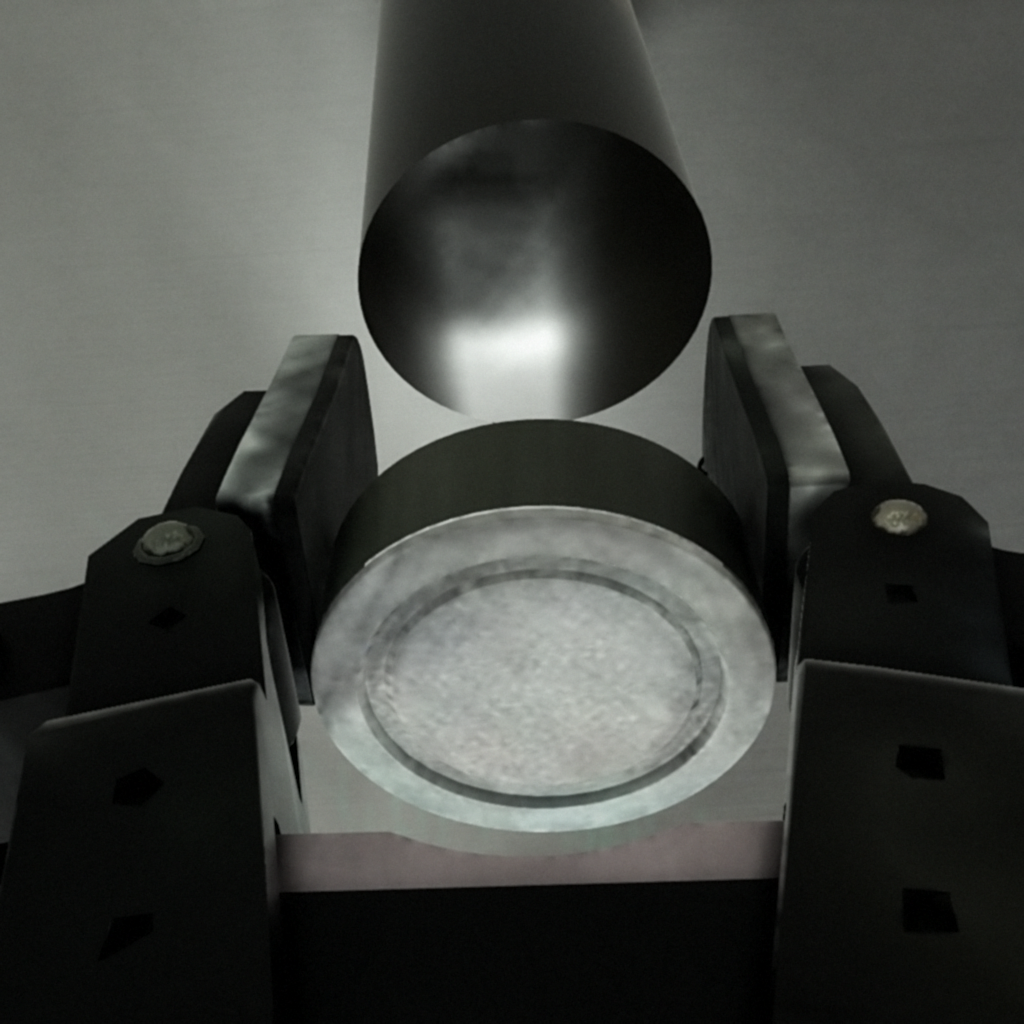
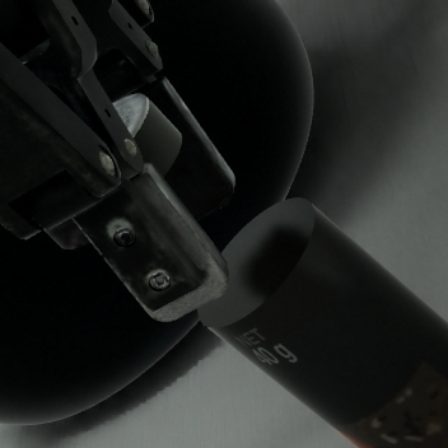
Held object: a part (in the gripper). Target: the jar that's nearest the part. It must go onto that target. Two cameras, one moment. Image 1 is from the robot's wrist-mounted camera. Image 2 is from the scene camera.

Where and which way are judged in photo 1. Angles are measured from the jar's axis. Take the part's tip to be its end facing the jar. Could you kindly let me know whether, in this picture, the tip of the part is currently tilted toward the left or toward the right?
The tip is tilted toward the right.

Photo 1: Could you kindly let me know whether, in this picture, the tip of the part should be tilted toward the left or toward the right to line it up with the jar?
The tip should be tilted toward the left.

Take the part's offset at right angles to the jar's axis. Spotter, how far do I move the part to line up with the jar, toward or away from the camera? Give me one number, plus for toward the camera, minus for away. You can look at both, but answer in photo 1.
+9 mm

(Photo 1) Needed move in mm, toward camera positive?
9 mm

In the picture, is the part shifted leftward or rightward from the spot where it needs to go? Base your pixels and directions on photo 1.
It's shifted leftward.

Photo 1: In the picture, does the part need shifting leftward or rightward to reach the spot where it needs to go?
It needs shifting rightward.

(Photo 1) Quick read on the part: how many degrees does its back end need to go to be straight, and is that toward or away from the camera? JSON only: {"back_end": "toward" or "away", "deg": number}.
{"back_end": "away", "deg": 6}

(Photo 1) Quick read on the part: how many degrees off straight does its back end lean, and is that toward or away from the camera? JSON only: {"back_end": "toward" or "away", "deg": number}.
{"back_end": "toward", "deg": 6}
